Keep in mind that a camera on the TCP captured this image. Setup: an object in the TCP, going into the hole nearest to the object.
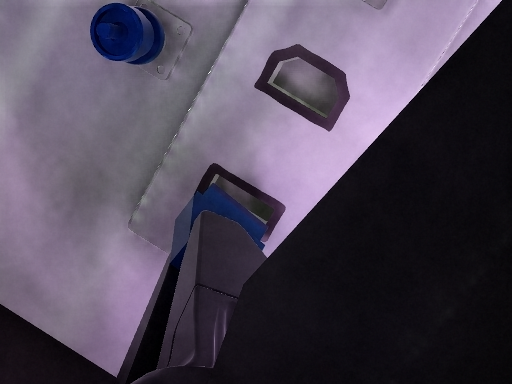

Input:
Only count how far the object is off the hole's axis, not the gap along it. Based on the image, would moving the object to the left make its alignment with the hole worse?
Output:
No

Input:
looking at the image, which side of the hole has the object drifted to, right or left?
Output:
right

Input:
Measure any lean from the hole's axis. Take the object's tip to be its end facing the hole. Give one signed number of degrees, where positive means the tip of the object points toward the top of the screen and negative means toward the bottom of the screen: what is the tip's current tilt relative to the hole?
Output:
14.5

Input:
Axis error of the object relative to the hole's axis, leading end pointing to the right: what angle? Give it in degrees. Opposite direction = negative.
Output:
8.2

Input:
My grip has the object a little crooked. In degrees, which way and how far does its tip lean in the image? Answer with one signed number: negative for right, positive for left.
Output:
-8.2°

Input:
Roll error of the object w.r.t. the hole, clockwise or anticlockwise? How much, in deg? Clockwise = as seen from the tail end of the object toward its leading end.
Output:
clockwise, 8.7 deg

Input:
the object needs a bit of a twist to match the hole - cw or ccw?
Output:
ccw
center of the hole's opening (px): (238, 202)
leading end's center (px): (234, 212)
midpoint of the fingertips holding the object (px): (207, 240)
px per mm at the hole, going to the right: 3.5
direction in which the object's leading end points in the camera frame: [0.30, -0.43, 0.85]
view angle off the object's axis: 34.3 deg
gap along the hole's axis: 9.5 mm
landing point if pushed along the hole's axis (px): (241, 204)
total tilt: 16.8 deg
